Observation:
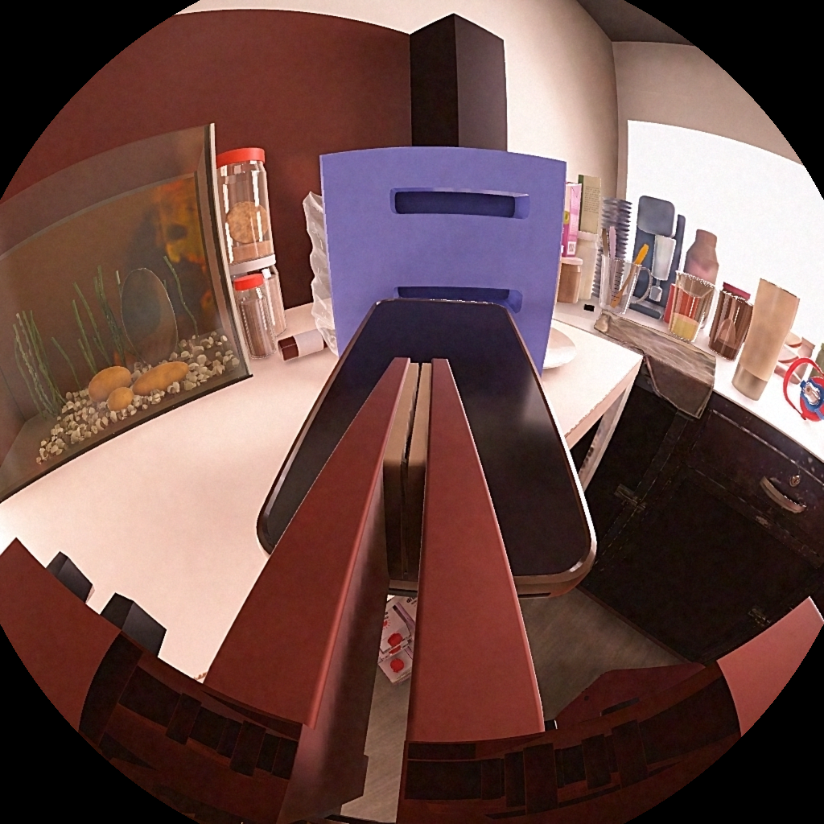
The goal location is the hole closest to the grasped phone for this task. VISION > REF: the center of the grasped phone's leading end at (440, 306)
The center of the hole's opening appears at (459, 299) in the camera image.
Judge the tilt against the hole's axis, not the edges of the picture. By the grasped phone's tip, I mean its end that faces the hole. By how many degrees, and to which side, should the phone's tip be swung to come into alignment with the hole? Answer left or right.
4.1 degrees, left
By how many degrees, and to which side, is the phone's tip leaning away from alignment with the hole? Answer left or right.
4.1 degrees, right
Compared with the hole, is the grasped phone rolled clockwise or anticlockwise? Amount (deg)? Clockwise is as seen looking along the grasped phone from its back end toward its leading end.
Clockwise, 0.9°
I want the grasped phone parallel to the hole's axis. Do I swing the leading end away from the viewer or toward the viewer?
Away
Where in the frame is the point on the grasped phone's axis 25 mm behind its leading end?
(439, 322)
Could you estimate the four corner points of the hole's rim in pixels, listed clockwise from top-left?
(393, 286), (523, 290), (520, 314), (394, 311)
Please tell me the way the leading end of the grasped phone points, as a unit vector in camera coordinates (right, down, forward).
[0.09, -0.61, 0.78]
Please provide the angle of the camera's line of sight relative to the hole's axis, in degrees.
16.3°
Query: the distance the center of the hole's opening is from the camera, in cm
20.2 cm
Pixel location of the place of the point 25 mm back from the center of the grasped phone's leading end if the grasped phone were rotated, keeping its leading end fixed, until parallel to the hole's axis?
(443, 320)
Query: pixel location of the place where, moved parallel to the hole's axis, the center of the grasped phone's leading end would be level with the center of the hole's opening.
(439, 299)
